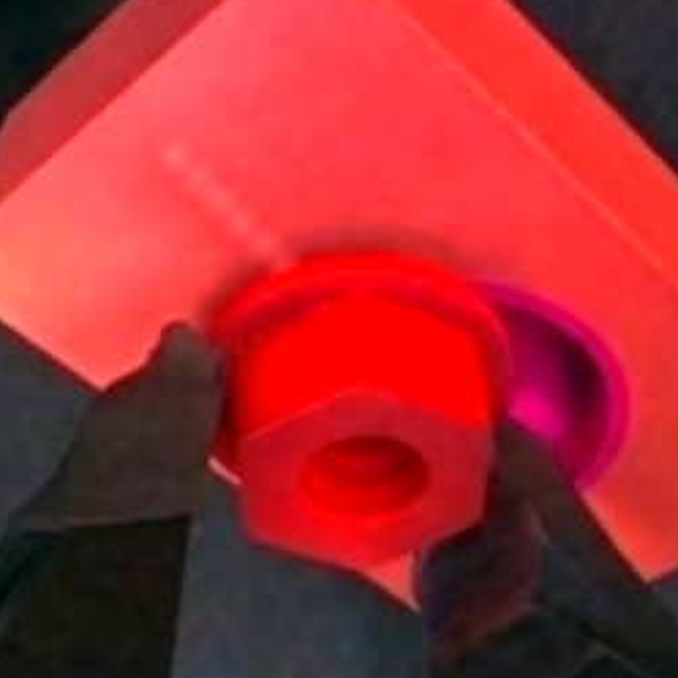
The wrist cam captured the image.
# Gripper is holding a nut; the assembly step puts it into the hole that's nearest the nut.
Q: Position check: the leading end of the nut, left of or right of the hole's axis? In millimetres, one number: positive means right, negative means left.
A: -10.1
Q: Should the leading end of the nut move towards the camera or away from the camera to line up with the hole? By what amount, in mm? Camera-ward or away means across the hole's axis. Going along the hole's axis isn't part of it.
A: 13.1 mm away
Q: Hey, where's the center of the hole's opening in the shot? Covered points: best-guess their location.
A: (444, 420)
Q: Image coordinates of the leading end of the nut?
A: (351, 380)
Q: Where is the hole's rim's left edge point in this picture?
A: (282, 423)
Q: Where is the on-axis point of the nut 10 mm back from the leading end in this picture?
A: (360, 453)
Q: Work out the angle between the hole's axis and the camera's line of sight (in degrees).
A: 48
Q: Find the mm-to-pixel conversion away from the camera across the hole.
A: 6.0
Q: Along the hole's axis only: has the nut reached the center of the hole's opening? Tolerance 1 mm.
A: No
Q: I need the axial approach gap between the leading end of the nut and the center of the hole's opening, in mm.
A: 6.1
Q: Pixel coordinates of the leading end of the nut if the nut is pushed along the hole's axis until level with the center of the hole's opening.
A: (351, 339)
